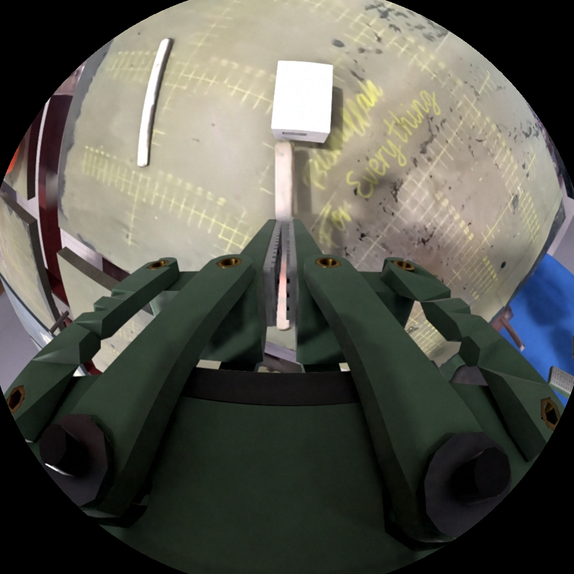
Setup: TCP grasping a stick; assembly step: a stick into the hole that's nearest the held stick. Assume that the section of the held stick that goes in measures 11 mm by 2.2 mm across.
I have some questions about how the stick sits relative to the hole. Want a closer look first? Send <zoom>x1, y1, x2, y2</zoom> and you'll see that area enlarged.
<zoom>260, 120, 360, 220</zoom>
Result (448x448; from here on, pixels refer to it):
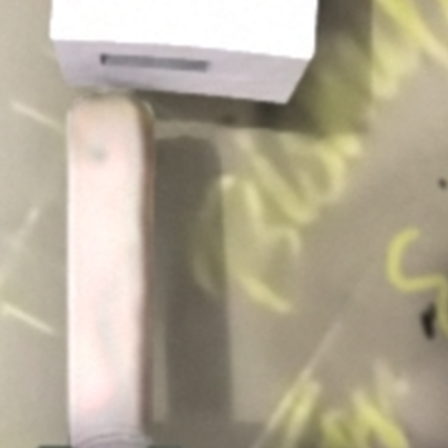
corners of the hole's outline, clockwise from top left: [98, 53], [213, 61], [211, 72], [100, 65]
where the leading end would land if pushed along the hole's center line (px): [112, 77]
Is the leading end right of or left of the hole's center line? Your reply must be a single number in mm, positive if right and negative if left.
-5.2
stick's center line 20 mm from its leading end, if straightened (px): [100, 236]
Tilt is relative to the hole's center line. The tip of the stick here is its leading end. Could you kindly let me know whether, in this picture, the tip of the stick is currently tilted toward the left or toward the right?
The tip is tilted toward the left.
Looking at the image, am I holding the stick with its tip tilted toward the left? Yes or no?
Yes
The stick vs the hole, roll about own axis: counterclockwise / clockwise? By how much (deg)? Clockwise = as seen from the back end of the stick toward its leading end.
10° clockwise
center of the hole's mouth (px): [155, 62]
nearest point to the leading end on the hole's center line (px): [154, 78]
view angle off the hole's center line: 71°
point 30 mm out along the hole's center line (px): [138, 292]
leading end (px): [111, 92]
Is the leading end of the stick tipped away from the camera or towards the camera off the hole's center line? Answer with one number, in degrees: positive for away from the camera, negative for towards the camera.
0
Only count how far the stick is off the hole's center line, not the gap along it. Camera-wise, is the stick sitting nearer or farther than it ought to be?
farther
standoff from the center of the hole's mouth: 2.2 mm
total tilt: 4°
